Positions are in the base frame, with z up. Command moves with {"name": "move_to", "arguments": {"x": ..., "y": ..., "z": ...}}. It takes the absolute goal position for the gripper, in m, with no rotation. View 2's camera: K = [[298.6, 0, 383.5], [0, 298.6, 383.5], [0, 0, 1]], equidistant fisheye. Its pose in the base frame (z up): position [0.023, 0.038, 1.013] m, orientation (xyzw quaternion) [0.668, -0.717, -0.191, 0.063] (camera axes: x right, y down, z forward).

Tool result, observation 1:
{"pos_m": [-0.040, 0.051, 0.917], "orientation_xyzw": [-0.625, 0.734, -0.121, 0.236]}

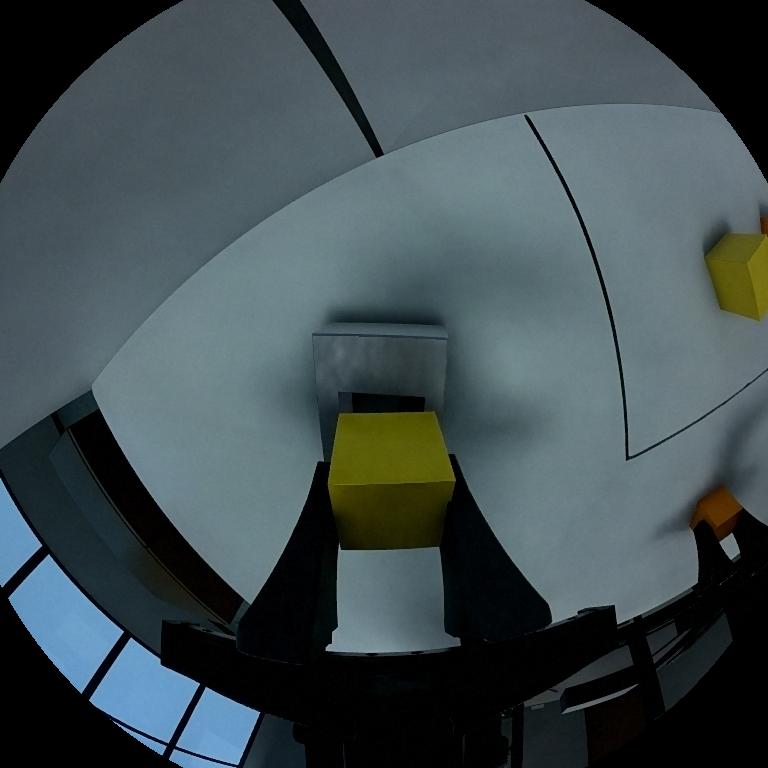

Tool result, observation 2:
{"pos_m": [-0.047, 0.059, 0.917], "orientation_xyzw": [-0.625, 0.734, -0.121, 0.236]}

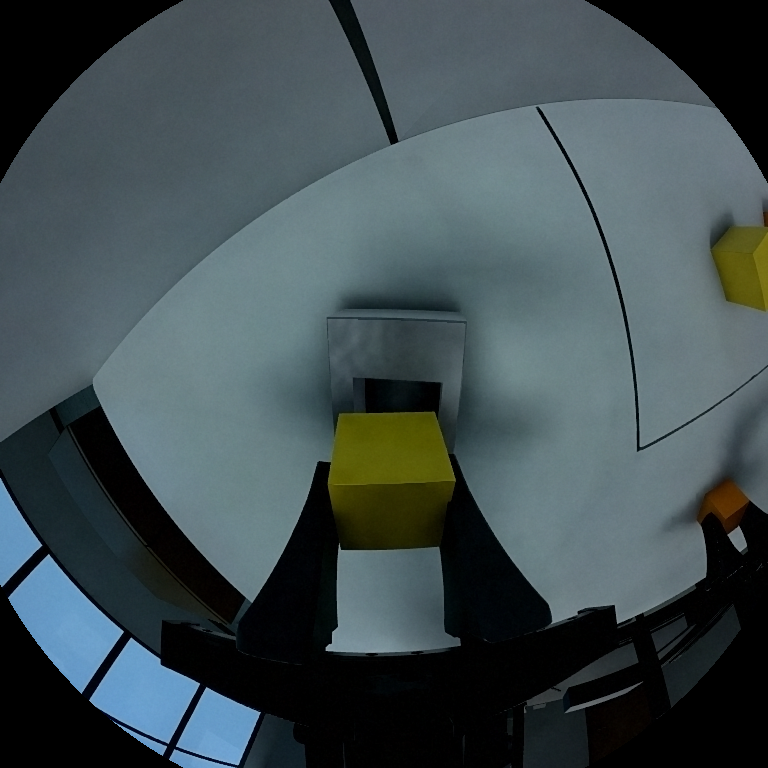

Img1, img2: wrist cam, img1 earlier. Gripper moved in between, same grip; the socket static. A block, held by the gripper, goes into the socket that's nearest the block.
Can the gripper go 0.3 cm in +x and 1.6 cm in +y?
{"name": "move_to", "arguments": {"x": -0.044, "y": 0.075, "z": 0.917}}

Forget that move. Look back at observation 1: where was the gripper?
[-0.040, 0.051, 0.917]
